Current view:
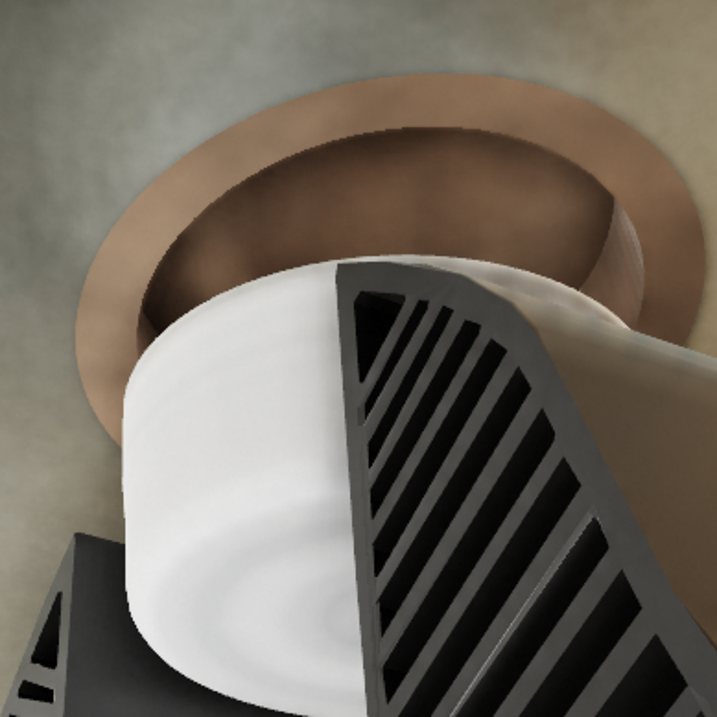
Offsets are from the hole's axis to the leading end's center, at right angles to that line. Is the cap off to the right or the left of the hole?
It's off to the left.
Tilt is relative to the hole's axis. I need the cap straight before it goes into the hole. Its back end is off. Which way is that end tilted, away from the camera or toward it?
Away from the camera.
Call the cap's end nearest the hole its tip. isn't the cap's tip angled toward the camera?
yes
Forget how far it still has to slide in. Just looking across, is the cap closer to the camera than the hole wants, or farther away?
closer
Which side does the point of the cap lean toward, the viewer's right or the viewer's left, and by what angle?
The viewer's right, 8°
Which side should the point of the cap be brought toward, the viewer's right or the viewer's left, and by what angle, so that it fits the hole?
The viewer's left, 8°
